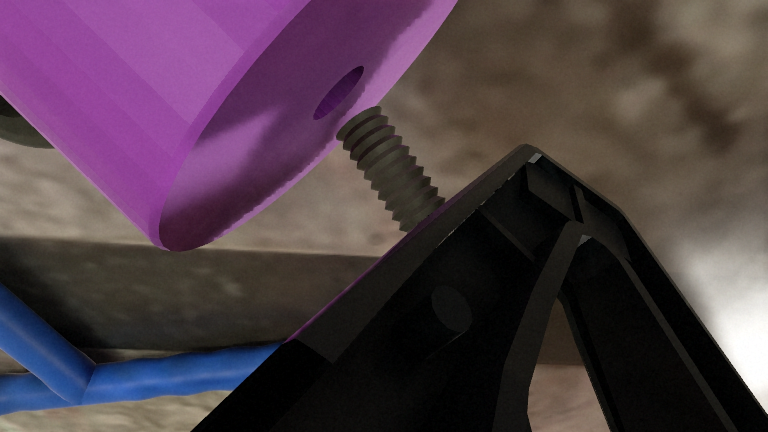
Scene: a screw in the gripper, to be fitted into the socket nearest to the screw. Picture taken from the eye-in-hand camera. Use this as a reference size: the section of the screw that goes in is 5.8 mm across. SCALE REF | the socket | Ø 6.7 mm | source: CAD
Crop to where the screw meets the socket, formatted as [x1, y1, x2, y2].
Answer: [230, 0, 480, 250]
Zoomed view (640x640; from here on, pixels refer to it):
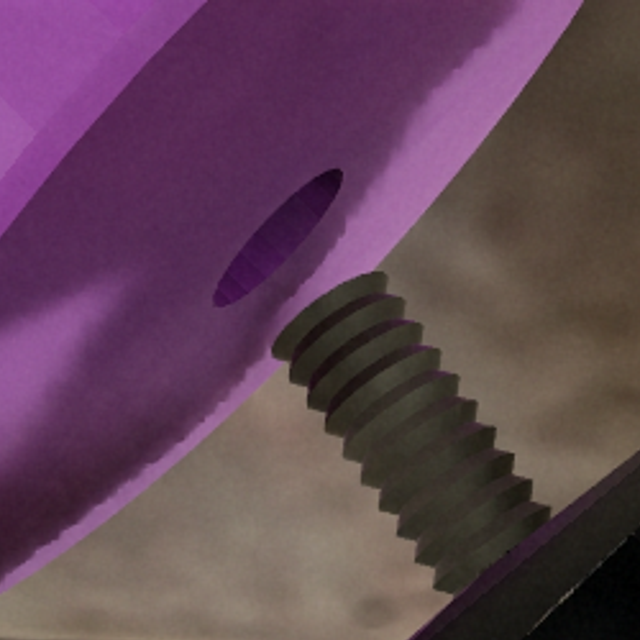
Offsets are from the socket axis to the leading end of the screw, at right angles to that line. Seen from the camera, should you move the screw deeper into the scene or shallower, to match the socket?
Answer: Shallower
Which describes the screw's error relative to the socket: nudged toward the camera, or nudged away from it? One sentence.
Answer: It's nudged away from the camera.
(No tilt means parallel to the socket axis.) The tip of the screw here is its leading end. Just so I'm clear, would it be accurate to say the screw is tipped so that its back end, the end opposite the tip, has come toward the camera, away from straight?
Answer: Yes
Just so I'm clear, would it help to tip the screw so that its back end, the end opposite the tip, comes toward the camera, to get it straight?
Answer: No
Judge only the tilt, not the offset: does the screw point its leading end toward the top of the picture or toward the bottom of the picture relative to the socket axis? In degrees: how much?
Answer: Up, 10 deg
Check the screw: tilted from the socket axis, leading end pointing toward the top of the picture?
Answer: Yes
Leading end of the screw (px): [319, 301]
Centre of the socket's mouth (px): [278, 239]
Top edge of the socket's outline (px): [342, 170]
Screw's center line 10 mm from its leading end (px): [457, 497]
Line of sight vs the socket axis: 77 deg
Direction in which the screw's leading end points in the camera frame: [-0.56, -0.82, 0.13]
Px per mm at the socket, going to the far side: 6.2
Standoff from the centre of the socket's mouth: 0.0015 m
